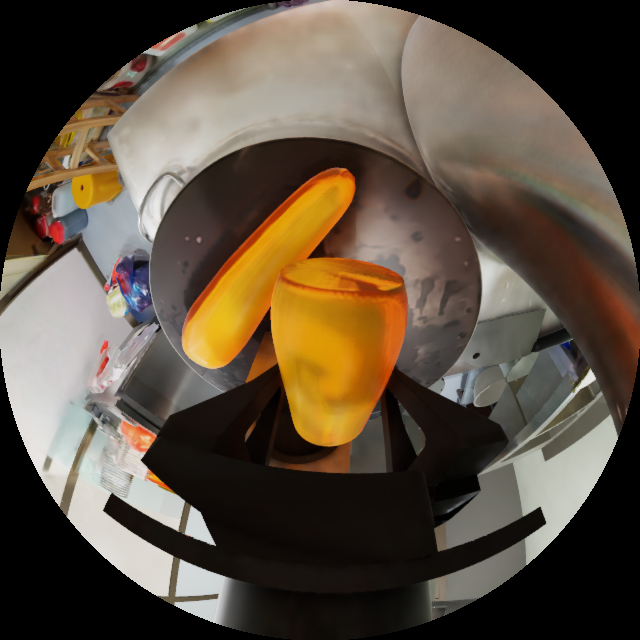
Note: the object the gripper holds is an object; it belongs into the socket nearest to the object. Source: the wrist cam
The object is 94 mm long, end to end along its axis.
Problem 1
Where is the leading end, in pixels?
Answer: (329, 418)
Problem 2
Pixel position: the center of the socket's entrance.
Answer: (300, 425)
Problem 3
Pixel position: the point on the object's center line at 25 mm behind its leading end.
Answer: (332, 393)
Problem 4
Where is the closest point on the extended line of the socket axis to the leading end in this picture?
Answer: (299, 417)
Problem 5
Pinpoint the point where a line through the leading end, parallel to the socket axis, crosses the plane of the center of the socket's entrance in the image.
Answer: (328, 426)
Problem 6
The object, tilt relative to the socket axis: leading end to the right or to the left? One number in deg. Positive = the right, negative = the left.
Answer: -2
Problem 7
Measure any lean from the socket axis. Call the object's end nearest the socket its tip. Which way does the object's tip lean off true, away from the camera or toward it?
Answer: Toward
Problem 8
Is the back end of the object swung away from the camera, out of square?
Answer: Yes
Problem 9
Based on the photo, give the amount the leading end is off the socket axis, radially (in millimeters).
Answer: 19.4 mm
